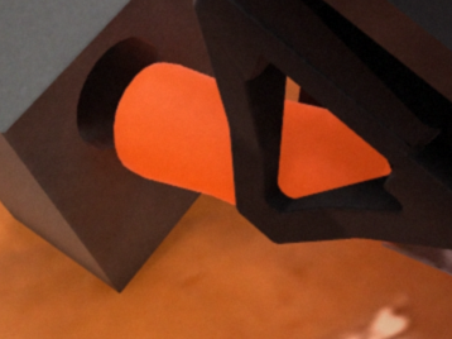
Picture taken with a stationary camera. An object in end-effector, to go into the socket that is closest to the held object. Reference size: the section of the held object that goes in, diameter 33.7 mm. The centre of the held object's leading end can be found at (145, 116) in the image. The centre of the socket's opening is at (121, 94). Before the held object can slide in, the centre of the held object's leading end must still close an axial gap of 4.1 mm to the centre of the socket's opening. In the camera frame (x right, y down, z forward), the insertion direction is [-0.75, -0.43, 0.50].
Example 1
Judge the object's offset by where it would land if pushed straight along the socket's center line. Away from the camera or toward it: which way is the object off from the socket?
away
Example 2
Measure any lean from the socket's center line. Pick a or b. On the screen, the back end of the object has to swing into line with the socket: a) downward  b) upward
a
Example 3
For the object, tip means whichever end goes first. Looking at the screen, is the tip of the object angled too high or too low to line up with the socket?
Too low
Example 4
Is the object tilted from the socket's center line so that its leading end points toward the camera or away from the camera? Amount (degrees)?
away, 3°
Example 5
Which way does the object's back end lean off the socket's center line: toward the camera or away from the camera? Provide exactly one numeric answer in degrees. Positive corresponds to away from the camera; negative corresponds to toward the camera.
-3
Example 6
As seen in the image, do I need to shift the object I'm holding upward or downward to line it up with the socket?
upward
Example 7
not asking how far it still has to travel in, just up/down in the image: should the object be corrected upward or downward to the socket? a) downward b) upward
b
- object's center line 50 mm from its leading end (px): (294, 164)
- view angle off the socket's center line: 54°
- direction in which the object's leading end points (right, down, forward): [-0.79, -0.28, 0.55]
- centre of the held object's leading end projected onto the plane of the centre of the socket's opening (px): (135, 110)
